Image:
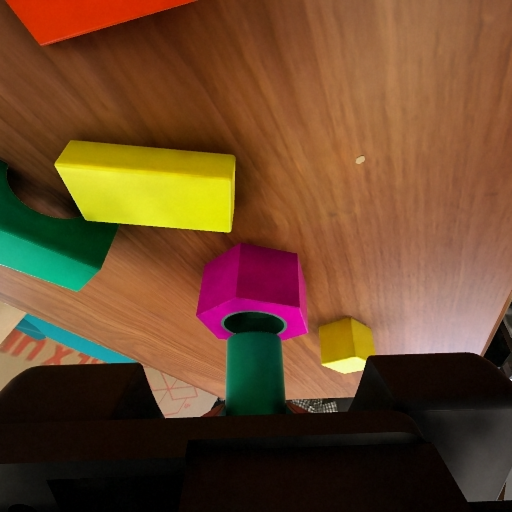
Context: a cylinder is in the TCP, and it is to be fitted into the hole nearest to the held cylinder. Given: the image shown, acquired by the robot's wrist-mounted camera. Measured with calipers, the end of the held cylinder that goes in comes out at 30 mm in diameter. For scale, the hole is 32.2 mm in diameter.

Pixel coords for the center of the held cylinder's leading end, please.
[254, 339]

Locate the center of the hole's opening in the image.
[254, 325]

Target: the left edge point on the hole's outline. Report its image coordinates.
[223, 323]

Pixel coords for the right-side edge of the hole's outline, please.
[284, 326]

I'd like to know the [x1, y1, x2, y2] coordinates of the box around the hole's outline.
[224, 312, 284, 336]

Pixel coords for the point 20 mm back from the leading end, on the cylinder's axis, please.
[254, 378]

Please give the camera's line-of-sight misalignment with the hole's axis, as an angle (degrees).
67

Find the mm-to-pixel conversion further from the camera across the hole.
0.8

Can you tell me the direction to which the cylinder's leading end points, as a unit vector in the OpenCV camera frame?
[-0.02, -0.85, 0.52]

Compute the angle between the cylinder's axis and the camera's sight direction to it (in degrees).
74

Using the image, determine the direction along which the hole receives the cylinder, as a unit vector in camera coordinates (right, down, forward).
[0.04, -0.81, 0.59]

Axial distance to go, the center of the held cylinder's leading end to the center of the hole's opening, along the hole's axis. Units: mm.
4 mm

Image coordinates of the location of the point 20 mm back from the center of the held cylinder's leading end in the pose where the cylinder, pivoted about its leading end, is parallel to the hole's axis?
[252, 377]

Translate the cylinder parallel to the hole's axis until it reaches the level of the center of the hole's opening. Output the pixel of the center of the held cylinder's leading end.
[254, 332]

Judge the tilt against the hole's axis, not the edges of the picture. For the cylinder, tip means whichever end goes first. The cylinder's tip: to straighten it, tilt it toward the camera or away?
Away, by 4°.

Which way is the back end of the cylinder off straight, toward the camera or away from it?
Away from the camera, by 4°.

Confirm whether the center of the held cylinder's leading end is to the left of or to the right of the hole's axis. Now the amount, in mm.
1 mm right

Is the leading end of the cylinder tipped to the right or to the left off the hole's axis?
left

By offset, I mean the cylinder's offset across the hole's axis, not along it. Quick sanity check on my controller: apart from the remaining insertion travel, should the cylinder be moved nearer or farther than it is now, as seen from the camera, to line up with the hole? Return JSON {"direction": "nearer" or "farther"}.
{"direction": "nearer"}

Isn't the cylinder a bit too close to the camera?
No
